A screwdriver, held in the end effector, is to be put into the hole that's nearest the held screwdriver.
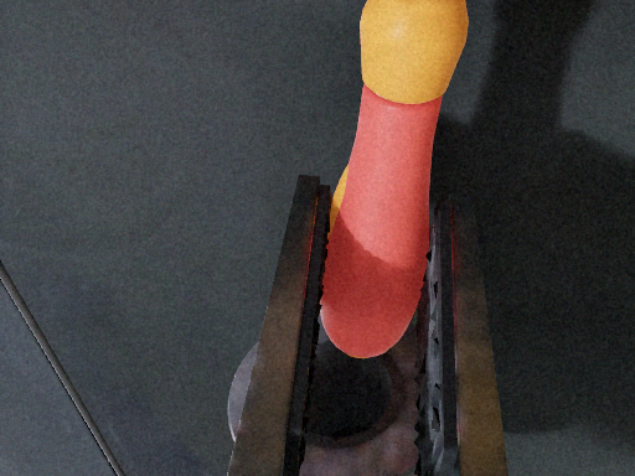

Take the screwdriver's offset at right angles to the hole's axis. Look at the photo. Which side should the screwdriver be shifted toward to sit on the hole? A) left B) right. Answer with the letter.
A
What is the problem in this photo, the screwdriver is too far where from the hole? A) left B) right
B
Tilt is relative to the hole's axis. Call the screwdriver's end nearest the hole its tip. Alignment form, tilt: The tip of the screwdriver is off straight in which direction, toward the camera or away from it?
The tip is off straight by 3.2° toward the camera.
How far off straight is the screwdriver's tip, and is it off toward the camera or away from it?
3.2°, toward the camera
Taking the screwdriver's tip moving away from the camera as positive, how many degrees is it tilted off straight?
-3.2°
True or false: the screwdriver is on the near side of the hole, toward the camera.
False
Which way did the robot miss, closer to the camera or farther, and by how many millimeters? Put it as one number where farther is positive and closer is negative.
+1 mm
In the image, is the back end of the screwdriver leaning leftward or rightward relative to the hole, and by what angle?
Rightward, 13.3°
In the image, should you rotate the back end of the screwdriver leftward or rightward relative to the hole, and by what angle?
Leftward, 13.3°
